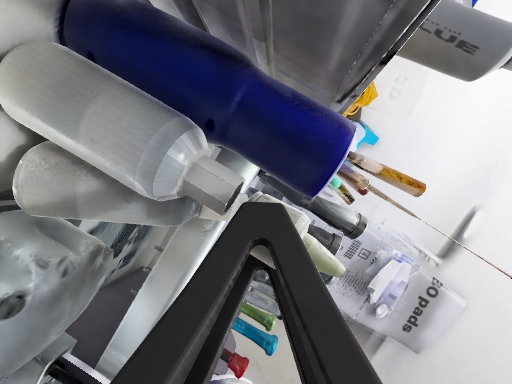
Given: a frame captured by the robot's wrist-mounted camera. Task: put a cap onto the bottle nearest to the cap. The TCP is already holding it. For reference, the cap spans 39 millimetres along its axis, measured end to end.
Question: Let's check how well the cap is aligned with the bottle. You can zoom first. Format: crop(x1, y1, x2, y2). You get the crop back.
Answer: crop(160, 120, 390, 350)
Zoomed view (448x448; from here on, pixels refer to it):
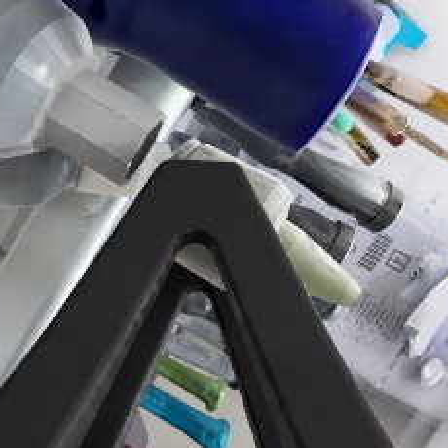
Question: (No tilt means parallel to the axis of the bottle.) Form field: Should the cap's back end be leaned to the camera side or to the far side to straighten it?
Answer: The back end should be leaned 15° to the far side.
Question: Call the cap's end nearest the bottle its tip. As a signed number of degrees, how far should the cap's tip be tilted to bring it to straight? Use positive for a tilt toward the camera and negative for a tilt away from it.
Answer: +15°
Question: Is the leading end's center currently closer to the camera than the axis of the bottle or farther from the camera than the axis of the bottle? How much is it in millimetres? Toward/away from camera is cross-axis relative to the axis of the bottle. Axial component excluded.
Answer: Hard to tell from this view: somewhere between 7.0 mm closer and 5.0 mm farther. I'd look again from closer, or from another side.
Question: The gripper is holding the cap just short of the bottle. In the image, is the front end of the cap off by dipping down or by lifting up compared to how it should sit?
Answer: down
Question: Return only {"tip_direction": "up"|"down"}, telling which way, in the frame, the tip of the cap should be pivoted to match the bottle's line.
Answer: {"tip_direction": "up"}
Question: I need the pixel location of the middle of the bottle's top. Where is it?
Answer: (144, 150)
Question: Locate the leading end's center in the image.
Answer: (171, 189)
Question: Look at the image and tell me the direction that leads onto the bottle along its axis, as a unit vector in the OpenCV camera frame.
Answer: [-0.86, -0.51, 0.07]
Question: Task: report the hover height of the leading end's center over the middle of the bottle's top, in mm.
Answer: 8.9 mm
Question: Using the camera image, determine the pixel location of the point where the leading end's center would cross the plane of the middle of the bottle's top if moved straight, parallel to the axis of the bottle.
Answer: (133, 166)
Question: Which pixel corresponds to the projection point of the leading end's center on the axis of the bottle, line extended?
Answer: (181, 172)
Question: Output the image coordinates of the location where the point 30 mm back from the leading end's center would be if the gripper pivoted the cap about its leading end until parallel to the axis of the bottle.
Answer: (301, 267)
